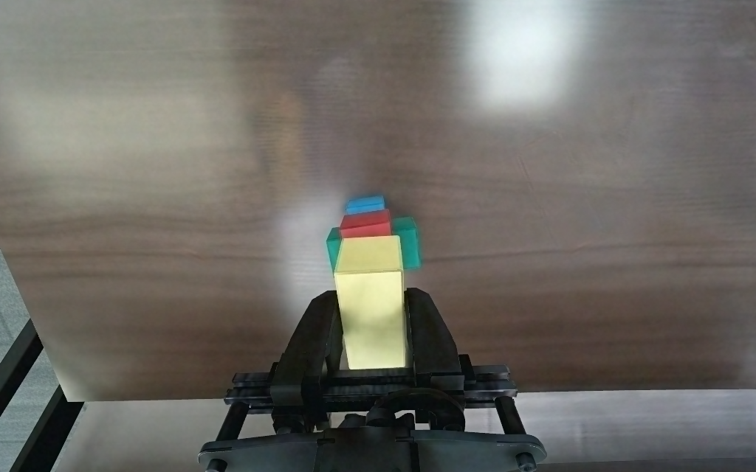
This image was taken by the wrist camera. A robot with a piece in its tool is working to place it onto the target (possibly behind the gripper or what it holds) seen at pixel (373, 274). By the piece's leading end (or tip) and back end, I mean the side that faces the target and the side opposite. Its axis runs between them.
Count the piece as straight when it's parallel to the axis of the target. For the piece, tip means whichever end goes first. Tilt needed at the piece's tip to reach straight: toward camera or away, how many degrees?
Away, 11°

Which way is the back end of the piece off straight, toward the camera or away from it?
Away from the camera, by 11°.

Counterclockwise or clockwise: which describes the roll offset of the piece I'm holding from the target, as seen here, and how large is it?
Clockwise, 5°.
